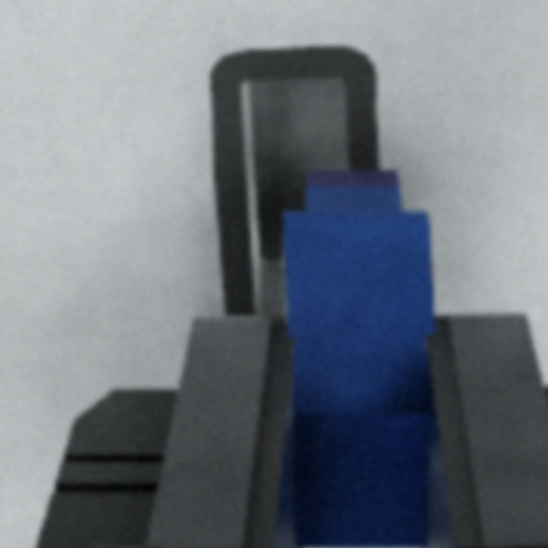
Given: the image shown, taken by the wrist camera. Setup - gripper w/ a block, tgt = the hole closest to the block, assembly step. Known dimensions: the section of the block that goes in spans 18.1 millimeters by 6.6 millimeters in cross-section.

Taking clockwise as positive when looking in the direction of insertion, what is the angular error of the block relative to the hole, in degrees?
2°

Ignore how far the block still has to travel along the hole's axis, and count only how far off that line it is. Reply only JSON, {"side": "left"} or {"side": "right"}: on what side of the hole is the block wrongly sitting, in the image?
{"side": "right"}

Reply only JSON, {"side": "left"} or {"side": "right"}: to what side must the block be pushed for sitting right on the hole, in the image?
{"side": "left"}

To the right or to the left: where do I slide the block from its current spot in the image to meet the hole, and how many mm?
To the left, 4 mm

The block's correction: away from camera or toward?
Toward the camera.

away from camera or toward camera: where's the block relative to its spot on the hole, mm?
away from camera, 4 mm

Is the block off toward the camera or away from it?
away
